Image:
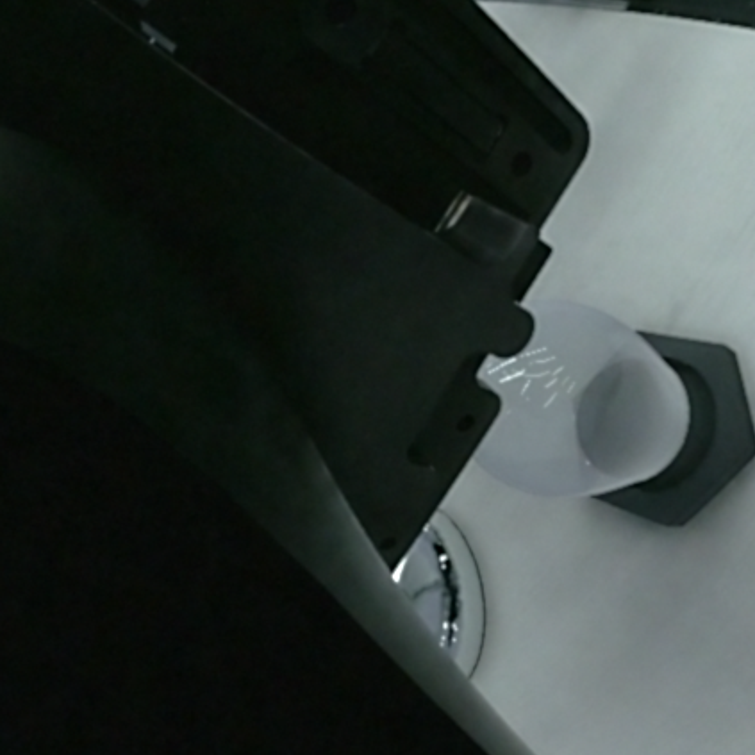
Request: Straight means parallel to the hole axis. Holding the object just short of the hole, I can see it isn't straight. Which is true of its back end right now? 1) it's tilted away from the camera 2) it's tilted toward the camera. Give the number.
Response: 2
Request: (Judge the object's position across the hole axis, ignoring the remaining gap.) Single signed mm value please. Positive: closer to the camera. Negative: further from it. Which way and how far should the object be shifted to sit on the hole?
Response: 9.1
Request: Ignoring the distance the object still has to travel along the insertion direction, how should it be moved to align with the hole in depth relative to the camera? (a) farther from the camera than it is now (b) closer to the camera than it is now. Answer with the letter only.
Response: b
